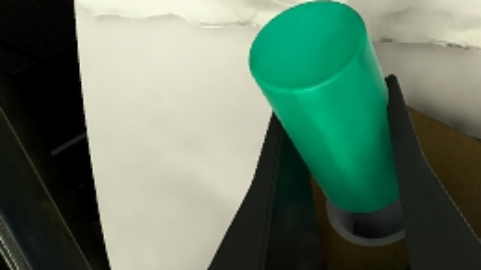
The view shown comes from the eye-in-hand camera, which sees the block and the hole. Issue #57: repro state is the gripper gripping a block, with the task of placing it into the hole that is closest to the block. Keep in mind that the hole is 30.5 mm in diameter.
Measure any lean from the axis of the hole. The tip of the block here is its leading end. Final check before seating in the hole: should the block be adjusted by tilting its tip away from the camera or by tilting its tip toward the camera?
It should be adjusted by tilting its tip 5° toward the camera.
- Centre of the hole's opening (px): (377, 196)
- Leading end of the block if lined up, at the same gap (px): (364, 171)
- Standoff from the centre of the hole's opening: 14.6 mm
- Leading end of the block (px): (365, 170)
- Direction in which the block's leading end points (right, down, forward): [0.34, 0.62, 0.70]

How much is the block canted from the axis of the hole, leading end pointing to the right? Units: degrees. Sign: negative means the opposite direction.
-1
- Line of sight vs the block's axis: 33°
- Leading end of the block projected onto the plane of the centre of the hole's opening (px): (378, 195)
